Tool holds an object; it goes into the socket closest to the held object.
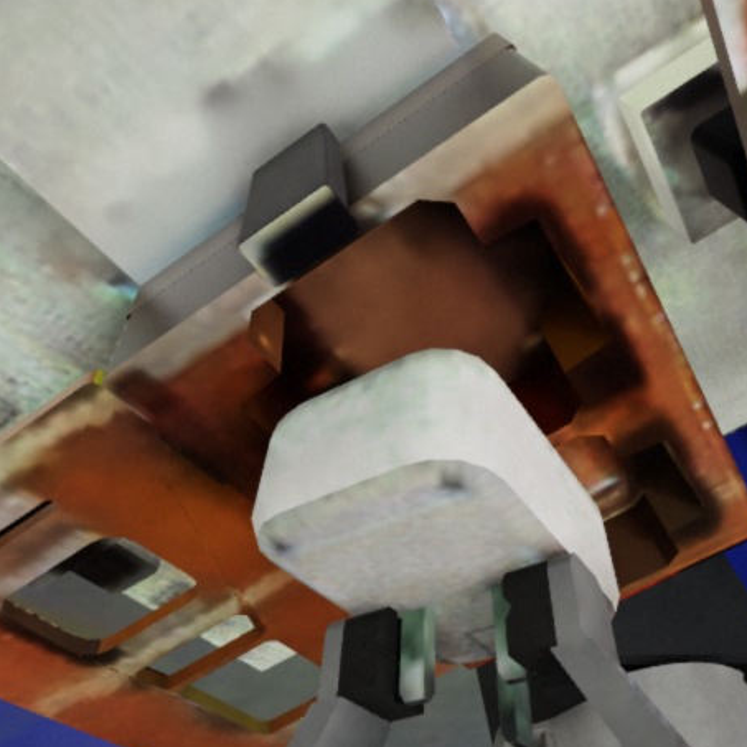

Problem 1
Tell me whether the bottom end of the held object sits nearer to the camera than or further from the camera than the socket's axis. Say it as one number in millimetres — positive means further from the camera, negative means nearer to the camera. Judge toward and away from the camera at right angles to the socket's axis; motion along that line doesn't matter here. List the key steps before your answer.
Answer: Leading end at (445, 470), socket at (429, 373)
Gap along the axis ≈ 26.9 mm
Pushed straight in, it lands at (429, 401)
Its miss has a component of 27.1 px further from the camera
Scale that way ≈ 2.85 px/mm
Offset = 27.1 / 2.85 = 9.5 mm
Final answer: +9.5
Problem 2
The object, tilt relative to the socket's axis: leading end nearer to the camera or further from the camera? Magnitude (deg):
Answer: nearer, 6 degrees
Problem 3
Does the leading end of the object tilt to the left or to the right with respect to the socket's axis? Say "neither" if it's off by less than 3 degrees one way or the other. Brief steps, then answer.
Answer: Leading end at (445, 470)
50 mm back along its center line: (450, 687)
If it were straight, that would be at (493, 668)
The difference has a component of 47.0 px to the left
At about 5.45 px/mm, that's 47.0 / 5.45 = 8.6 mm
Its back end leans asin(8.6 / 50) = 10° that way, so its leading end points to the right
Final answer: right
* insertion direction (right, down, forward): [-0.14, -0.57, 0.81]
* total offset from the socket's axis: 9.7 mm
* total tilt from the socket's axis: 11 degrees
